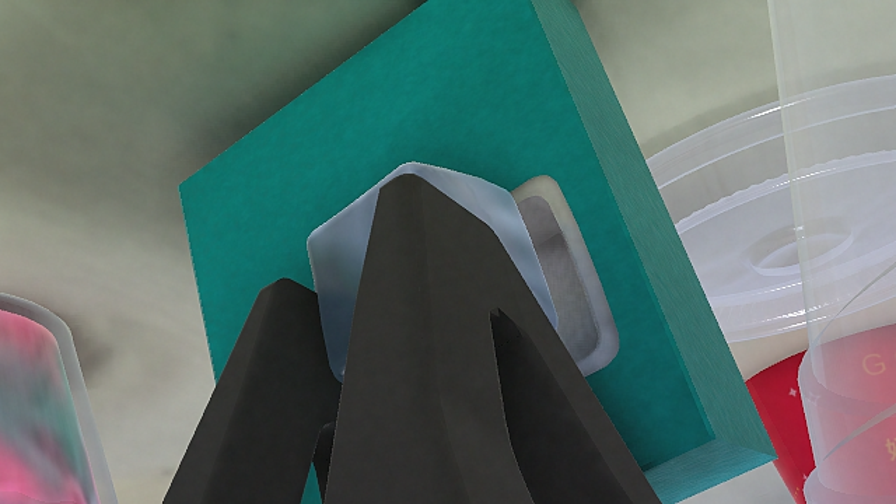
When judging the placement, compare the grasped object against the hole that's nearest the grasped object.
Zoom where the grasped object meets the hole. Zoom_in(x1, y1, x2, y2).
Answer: zoom_in(270, 34, 740, 504)
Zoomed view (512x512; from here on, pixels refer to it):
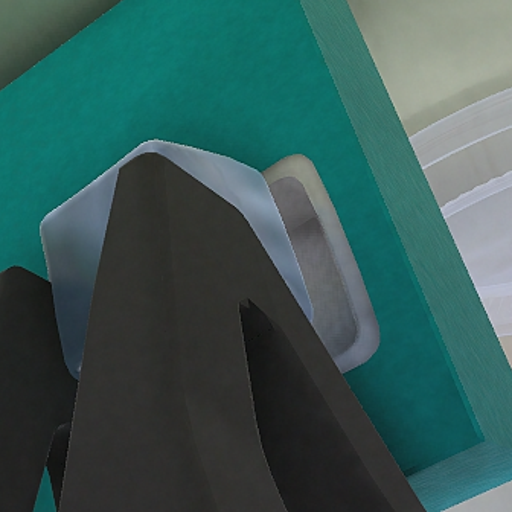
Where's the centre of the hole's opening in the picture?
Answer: [247, 297]
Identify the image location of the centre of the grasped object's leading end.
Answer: [230, 284]
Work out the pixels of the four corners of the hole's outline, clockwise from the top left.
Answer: [145, 261], [299, 166], [366, 340], [195, 430]
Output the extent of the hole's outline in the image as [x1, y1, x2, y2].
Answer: [145, 166, 366, 430]
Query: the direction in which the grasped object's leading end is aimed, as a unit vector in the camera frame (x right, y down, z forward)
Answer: [0.65, 0.17, 0.74]
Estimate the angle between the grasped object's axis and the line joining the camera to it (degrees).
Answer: 40.1 degrees
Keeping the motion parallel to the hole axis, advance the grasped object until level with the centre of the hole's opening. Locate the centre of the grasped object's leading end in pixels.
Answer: [248, 292]
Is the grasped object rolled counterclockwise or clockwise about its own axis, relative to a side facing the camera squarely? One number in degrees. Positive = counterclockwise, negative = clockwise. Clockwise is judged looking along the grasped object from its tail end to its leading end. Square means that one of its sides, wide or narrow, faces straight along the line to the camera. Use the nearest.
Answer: 35.9
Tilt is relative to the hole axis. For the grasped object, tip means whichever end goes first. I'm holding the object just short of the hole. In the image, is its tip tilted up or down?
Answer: Up
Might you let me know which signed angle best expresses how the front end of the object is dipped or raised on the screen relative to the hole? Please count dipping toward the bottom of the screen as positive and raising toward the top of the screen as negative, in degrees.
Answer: -6.3°
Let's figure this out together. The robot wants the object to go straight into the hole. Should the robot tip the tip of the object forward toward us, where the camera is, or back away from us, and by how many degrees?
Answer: Back away from us, 4.3 degrees.
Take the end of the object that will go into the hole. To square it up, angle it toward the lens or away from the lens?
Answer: Away from the lens
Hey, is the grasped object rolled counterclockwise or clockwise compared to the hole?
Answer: clockwise
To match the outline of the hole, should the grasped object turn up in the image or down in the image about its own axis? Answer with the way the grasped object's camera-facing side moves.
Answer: up
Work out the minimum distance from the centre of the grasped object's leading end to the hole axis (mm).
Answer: 0.6 mm
